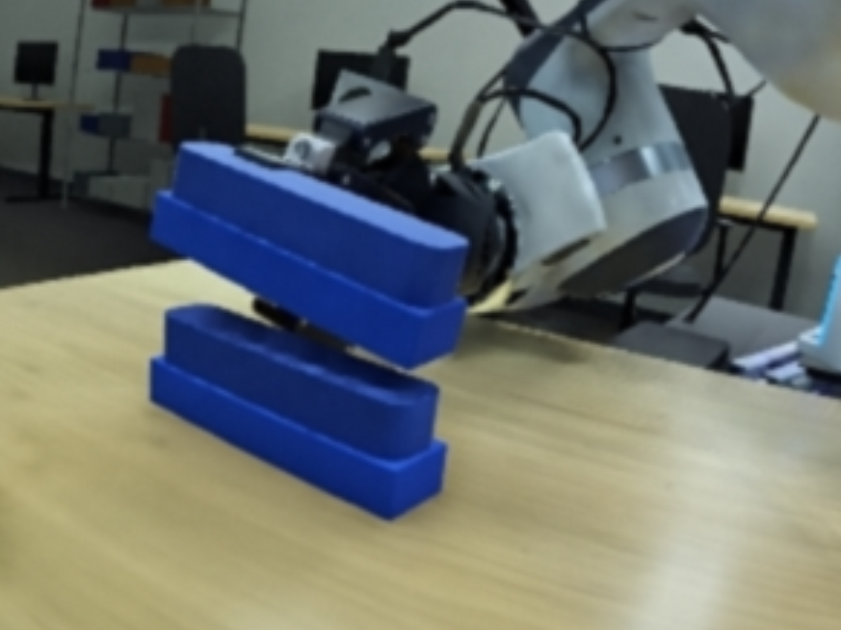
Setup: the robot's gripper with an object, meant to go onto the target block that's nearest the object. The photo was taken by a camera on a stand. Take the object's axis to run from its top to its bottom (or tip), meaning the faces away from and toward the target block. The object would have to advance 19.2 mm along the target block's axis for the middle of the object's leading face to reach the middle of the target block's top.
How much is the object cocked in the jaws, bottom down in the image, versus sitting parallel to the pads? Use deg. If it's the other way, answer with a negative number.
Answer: 82
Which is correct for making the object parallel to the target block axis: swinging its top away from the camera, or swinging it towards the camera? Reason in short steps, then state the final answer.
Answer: If it were straight, the object would be seen about 76° from end-on
It's seen about 70° from end-on
Its top leans 76 - 70 = 6° towards the camera, so its bottom points away from the camera
Final answer: Away
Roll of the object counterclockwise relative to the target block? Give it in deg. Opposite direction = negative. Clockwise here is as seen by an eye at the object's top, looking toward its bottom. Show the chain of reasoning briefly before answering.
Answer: Across its bottom, its midline runs from (176, 234) to (432, 361)
Matched to the target block, that would run from (184, 233) to (425, 363)
So it's rolled about 4° counterclockwise
Final answer: 4
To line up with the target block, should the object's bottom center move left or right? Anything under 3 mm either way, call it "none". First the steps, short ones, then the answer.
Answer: Bottom at (288, 291), target block at (287, 346)
Gap along the axis ≈ 19.2 mm
Pushed straight on, it lands at (284, 340)
Its miss has a component of 3.4 px left
Scale that way ≈ 2.7 px/mm
Offset = 3.4 / 2.7 = 1.3 mm
Final answer: none
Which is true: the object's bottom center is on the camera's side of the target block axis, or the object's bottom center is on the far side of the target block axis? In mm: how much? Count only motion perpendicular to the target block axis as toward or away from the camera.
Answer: Can't tell exactly from this view: probably between 5.0 mm to the far side and 19.0 mm to the far side. I'd look again from closer, or from another side.
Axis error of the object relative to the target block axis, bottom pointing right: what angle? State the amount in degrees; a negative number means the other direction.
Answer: -7
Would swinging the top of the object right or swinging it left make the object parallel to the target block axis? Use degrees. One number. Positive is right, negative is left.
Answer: -7
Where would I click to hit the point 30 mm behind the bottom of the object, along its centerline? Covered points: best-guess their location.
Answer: (305, 213)
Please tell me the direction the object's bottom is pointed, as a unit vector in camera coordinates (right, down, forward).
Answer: [-0.26, 0.93, 0.25]
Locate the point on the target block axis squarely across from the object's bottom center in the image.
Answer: (291, 295)
